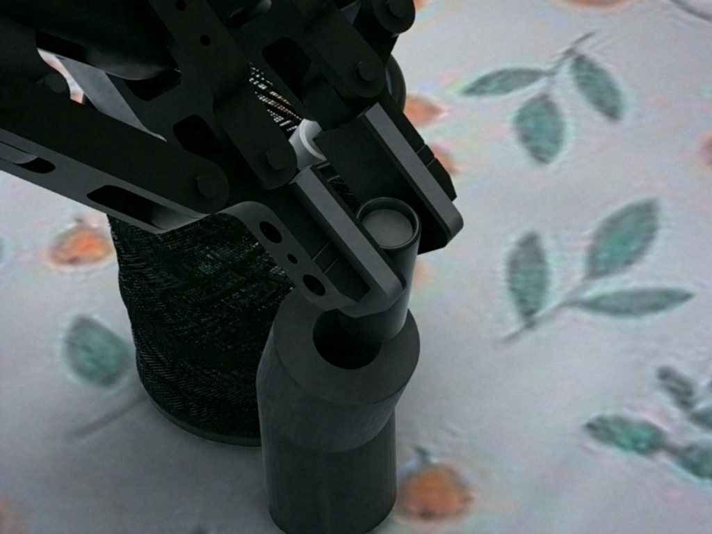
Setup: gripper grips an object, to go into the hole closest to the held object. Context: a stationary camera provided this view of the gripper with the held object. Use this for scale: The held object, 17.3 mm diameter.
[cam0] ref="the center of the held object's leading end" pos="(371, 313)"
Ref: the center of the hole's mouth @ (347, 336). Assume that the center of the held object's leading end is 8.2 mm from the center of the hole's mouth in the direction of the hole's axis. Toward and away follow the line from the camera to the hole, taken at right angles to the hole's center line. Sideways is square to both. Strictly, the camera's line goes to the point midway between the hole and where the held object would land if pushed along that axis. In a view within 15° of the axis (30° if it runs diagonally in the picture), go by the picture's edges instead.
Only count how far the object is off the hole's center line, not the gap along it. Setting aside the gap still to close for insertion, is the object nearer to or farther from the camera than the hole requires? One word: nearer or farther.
farther
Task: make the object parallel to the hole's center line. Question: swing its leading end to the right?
No
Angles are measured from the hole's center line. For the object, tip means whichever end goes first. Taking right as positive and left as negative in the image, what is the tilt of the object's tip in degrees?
7.8°
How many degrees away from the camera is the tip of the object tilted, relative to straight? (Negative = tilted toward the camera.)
-3.3°
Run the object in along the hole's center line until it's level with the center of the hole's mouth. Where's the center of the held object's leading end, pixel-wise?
(365, 327)
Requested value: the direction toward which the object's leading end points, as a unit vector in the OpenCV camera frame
[-0.09, 0.56, 0.82]
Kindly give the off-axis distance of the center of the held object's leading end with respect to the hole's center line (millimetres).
5.5 mm
